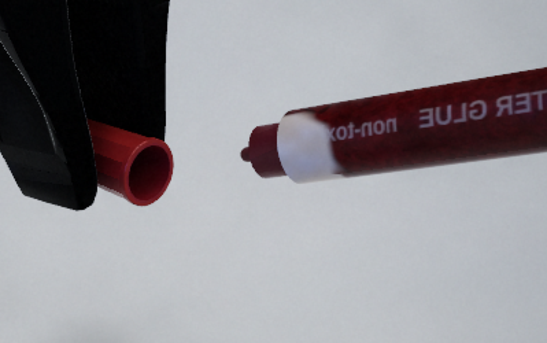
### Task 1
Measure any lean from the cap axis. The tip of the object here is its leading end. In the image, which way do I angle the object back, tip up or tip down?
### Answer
Tip up

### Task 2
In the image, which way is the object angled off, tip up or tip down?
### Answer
Tip down

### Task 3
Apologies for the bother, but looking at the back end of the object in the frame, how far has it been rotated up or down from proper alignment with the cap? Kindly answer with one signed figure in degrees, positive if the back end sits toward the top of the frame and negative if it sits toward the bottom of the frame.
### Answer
+22°

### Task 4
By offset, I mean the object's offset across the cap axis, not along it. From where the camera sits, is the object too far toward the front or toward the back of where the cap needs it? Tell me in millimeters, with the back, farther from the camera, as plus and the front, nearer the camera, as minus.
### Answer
+1.4 mm

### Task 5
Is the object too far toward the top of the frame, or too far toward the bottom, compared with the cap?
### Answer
Too far toward the top

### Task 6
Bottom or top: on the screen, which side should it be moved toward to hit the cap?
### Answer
bottom

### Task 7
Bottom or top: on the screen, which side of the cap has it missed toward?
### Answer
top
